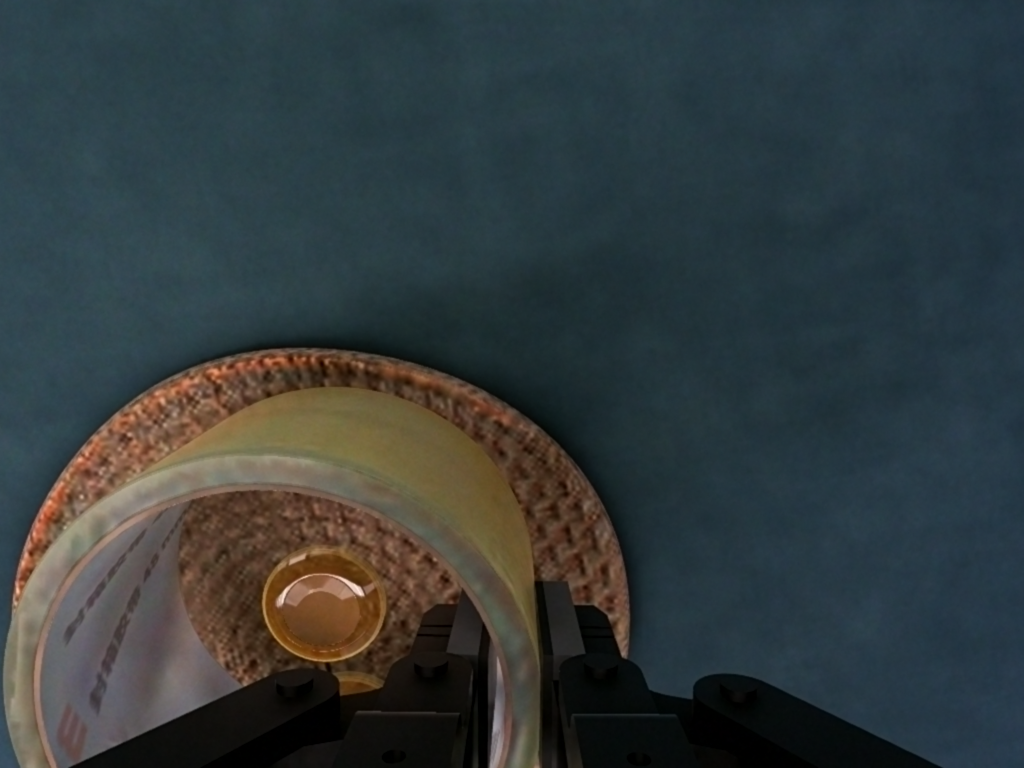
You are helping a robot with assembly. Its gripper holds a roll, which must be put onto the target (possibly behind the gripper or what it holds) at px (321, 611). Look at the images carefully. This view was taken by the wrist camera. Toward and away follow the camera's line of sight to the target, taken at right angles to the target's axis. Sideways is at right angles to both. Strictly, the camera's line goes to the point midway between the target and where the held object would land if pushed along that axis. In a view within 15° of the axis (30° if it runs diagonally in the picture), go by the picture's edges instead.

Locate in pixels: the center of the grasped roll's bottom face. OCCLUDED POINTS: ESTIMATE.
(343, 573)

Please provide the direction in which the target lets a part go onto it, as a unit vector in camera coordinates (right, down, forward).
[-0.02, -0.18, 0.98]

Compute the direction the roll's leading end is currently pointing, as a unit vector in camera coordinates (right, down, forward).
[0.00, -0.19, 0.98]

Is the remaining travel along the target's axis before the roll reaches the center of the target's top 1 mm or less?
no

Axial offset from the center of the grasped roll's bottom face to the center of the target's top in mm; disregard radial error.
5 mm

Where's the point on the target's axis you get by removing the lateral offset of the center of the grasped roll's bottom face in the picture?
(316, 620)

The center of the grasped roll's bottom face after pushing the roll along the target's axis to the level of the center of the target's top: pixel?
(346, 565)

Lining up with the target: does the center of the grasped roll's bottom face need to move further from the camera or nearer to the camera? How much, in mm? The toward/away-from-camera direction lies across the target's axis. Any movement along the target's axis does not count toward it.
14 mm further

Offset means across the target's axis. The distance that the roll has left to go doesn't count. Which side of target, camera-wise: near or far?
Near.

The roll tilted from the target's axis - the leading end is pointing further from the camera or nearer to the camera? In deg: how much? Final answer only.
1.2 degrees nearer

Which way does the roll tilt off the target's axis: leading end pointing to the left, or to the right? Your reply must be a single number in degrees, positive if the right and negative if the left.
0.7

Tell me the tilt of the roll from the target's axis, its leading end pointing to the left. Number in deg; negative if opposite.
-0.7

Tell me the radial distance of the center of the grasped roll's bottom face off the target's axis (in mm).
14
